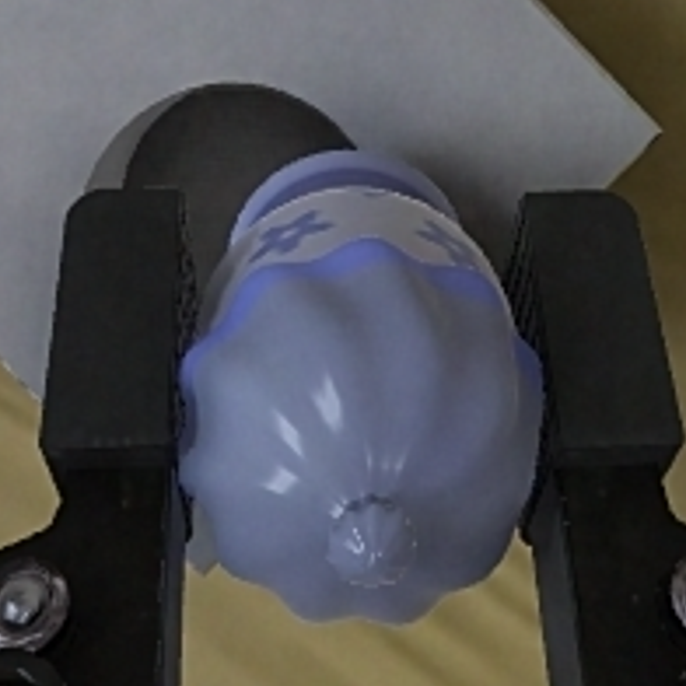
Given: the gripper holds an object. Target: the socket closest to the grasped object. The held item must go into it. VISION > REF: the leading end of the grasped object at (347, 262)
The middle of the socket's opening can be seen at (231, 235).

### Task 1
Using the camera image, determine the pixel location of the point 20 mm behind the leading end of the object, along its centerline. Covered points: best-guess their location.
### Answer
(356, 372)
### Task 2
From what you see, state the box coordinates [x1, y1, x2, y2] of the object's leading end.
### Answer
[227, 147, 465, 373]
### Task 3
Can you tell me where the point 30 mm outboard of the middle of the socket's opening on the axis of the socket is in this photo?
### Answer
(199, 295)
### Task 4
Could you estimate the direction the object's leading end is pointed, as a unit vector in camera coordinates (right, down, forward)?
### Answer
[-0.04, -0.18, 0.98]
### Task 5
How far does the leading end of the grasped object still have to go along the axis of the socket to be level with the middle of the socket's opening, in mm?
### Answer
Hard to tell when looking along the axis: probably 0 to 10 mm. A side view would help.
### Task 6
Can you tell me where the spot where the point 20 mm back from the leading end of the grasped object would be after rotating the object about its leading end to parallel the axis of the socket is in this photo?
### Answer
(352, 306)
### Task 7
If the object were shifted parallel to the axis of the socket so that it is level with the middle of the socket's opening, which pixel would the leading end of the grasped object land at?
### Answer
(346, 254)
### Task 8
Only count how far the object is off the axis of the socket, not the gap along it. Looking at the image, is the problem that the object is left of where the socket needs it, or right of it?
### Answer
It's right of it.
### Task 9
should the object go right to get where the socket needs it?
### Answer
no
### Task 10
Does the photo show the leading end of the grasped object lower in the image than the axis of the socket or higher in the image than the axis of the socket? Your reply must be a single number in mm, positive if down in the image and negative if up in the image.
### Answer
+2
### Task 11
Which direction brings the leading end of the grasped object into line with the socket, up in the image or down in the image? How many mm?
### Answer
2 mm up
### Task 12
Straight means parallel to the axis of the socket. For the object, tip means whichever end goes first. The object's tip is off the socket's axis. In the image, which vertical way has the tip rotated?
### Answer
Up
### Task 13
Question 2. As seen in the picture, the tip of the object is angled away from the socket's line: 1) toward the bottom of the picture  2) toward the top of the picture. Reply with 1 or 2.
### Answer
2
